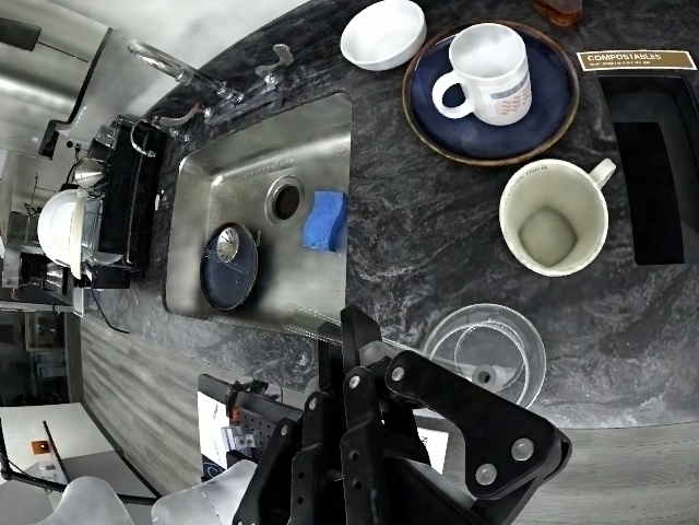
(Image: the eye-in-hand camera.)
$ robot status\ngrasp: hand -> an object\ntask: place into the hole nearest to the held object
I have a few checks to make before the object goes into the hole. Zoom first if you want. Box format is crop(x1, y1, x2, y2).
crop(430, 300, 540, 410)
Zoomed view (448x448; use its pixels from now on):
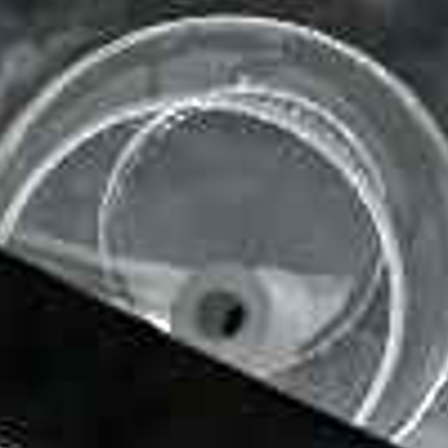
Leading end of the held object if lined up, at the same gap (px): (198, 305)
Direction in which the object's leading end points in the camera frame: [0.62, 0.37, 0.69]
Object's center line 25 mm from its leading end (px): (120, 286)
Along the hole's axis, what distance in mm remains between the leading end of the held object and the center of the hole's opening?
Hard to tell from this far: probably 7 to 40 mm. A closer look would settle it.
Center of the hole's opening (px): (219, 314)
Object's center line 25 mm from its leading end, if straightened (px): (124, 281)
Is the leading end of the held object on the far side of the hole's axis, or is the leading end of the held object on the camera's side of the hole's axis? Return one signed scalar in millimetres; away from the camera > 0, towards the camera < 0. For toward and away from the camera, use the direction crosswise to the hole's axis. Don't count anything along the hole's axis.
9.3
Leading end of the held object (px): (159, 296)
